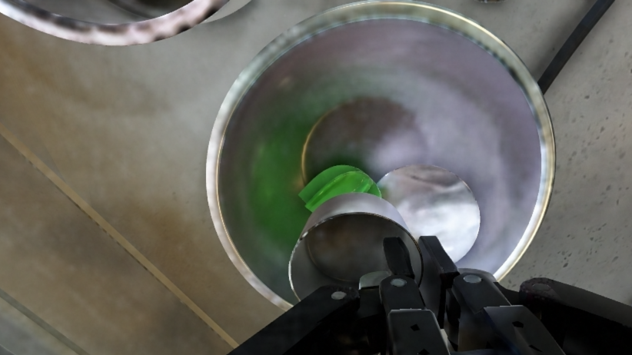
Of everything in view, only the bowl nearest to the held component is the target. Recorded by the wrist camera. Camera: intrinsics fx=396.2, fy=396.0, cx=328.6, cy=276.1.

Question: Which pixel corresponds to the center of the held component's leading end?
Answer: (354, 239)
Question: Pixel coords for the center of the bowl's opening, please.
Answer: (377, 205)
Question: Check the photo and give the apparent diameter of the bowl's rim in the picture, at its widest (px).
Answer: 329 px
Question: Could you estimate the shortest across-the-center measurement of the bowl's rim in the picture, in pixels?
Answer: 304 px
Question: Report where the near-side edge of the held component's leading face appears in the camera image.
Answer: (346, 191)
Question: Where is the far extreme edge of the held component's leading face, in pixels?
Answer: (361, 282)
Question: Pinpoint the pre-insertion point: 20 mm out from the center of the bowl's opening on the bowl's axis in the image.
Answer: (380, 219)
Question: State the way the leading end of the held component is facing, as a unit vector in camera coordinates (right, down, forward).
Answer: [0.01, -0.52, 0.85]
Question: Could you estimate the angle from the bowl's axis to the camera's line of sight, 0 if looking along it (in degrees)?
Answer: 23.0 degrees
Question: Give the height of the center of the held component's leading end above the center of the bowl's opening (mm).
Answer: 55.7 mm
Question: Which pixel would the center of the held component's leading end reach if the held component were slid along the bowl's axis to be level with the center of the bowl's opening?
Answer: (351, 195)
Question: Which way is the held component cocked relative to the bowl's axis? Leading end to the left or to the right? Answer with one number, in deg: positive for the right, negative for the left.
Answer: -1.1
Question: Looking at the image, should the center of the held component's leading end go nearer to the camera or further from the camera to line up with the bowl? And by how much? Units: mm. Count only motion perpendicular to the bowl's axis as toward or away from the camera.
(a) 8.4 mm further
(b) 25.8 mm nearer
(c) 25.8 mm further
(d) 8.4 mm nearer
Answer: a
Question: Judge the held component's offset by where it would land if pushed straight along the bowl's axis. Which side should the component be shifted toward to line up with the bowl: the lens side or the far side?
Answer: the far side
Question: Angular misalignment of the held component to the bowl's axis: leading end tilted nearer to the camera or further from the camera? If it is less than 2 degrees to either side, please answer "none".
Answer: none
